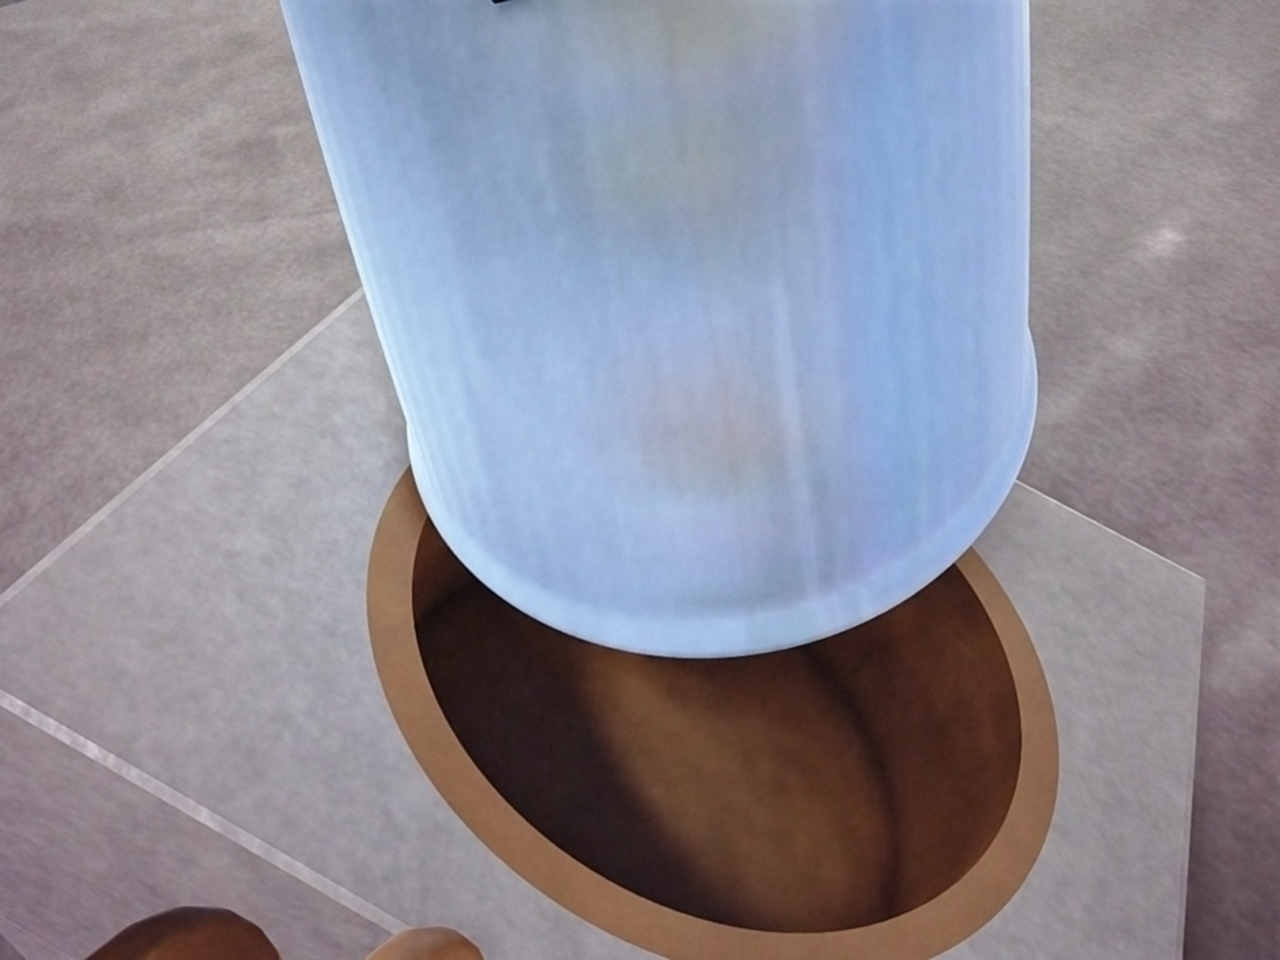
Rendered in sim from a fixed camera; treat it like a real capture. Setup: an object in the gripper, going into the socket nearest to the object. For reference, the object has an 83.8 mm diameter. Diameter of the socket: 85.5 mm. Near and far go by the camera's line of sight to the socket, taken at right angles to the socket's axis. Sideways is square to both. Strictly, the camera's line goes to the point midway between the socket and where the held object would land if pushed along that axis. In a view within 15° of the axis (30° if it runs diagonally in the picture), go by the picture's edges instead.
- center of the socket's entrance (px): (730, 622)
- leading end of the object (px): (712, 376)
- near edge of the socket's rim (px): (611, 882)
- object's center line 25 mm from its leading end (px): (692, 246)
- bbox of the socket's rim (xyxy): [411, 399, 1020, 933]
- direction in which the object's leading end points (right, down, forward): [0.14, 0.55, 0.83]
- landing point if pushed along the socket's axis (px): (663, 480)
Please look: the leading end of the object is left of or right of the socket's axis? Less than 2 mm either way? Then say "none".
left
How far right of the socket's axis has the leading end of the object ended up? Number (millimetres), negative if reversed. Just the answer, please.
-17.6
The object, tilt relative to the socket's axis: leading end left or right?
right
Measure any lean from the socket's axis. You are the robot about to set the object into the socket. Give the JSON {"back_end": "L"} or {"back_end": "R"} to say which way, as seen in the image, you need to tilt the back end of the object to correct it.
{"back_end": "R"}
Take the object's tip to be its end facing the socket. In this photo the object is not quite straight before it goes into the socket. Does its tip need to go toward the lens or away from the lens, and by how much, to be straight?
Toward the lens, 21°
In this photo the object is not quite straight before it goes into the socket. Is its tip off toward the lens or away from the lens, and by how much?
Away from the lens, 21°
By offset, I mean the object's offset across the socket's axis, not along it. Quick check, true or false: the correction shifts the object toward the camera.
True
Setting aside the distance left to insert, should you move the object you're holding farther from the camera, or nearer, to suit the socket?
Nearer
